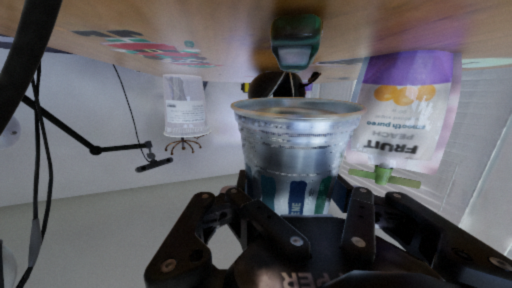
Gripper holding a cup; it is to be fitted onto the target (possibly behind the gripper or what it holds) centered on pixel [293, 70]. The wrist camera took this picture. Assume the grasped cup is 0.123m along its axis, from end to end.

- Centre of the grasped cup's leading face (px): [293, 102]
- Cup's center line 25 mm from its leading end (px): [291, 133]
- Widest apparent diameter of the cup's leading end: 137 px
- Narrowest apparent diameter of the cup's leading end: 18 px
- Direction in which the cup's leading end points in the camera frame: [0.00, -0.93, -0.36]
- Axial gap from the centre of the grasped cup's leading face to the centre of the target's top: 21 mm
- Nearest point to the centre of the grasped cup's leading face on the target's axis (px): [290, 103]
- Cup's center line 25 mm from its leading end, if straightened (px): [290, 134]
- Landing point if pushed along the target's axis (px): [296, 72]
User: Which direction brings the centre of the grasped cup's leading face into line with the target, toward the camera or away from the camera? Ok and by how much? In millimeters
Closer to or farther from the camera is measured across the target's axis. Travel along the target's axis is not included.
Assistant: Can't tell exactly from this view: somewhere between 20 mm toward and 1 mm away. I'd look again from closer, or from another side.
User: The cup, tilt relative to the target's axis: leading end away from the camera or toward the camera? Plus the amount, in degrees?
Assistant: 4° toward
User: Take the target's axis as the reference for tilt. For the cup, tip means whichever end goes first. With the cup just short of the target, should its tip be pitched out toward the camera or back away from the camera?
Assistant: Back away from the camera
